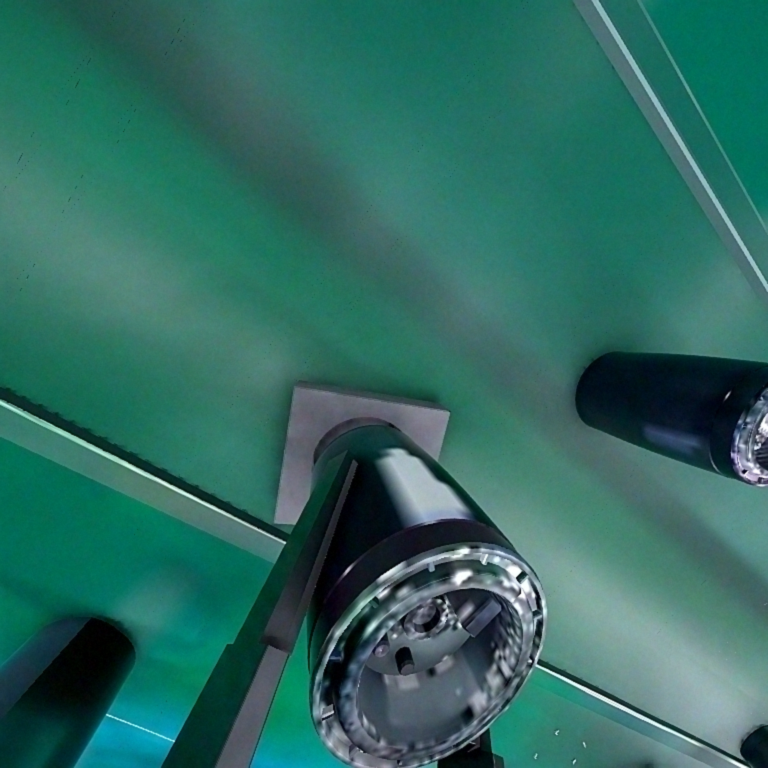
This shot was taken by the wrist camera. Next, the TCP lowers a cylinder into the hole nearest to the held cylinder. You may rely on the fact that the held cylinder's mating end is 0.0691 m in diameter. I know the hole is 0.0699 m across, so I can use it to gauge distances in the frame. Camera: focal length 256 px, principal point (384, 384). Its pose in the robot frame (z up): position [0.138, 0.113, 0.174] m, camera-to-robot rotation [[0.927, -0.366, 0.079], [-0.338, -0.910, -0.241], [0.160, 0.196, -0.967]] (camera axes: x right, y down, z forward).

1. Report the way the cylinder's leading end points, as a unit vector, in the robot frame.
[-0.10, 0.00, -0.99]
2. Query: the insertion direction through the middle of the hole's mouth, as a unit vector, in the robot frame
[0.00, 0.00, -1.00]
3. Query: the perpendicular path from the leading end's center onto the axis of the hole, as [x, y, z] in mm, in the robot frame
[-3.2, -2.8, 0.0]
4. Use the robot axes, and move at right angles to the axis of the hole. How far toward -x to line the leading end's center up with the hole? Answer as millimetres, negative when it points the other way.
3.2
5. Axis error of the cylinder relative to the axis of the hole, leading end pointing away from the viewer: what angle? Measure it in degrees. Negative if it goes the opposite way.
1
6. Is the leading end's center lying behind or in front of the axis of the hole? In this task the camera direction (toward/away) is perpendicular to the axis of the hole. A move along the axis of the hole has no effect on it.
in front
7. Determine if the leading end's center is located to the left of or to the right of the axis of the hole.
right
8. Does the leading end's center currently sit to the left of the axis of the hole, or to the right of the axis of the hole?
right
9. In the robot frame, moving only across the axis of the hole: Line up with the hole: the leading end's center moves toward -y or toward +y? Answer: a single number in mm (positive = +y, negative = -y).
-2.8
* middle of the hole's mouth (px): (363, 465)
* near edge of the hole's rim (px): (355, 417)
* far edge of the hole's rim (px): (371, 509)
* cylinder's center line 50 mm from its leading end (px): (395, 543)
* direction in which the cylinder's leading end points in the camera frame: [-0.25, -0.15, 0.95]
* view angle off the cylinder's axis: 32 degrees
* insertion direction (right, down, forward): [-0.16, -0.20, 0.97]
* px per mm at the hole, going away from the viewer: 1.3
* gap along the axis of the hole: 24.3 mm
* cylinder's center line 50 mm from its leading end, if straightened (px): (384, 549)
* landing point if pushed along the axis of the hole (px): (366, 460)
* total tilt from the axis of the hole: 6 degrees
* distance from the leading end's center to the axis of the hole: 4.3 mm
